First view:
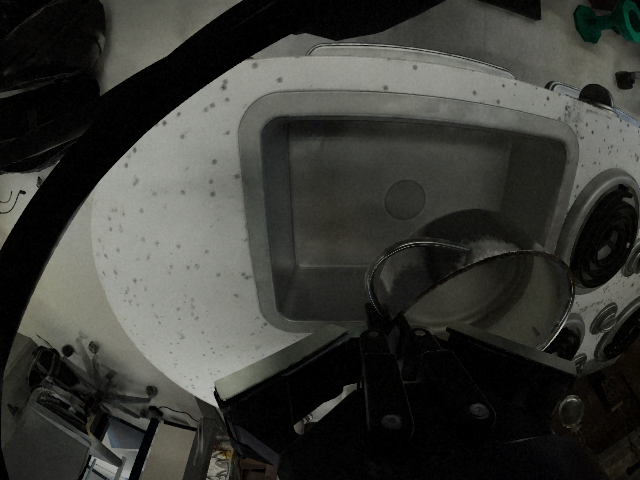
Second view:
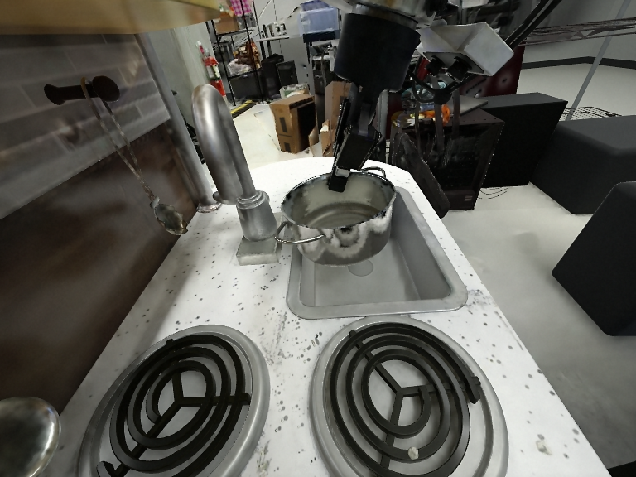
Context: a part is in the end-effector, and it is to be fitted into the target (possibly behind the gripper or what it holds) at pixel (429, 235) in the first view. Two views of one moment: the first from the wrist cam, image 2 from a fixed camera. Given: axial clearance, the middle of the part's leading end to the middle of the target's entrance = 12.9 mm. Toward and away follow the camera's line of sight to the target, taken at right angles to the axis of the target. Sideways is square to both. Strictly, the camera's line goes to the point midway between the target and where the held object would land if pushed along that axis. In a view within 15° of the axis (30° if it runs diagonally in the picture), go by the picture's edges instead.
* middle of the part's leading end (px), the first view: (454, 275)
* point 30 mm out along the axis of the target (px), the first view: (444, 257)
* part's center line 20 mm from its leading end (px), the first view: (463, 294)
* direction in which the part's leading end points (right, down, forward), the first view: [0.04, -0.54, 0.84]
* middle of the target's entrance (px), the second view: (360, 233)
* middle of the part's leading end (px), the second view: (342, 237)
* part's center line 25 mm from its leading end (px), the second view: (339, 221)
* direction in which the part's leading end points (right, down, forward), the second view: [0.17, 0.78, 0.61]
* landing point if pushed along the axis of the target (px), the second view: (342, 245)
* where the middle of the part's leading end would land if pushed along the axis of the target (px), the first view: (448, 266)
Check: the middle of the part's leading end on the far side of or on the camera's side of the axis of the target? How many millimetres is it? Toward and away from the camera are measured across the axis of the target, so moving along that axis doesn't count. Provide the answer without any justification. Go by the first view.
far side, 33.4 mm
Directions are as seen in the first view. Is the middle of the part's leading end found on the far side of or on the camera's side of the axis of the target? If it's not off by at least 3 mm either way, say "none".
far side
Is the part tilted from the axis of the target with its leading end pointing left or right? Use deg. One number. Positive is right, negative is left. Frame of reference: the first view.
4
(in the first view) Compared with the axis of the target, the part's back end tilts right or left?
left
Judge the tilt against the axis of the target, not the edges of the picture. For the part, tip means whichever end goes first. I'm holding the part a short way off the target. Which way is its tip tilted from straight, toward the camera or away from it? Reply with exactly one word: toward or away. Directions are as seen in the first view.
toward
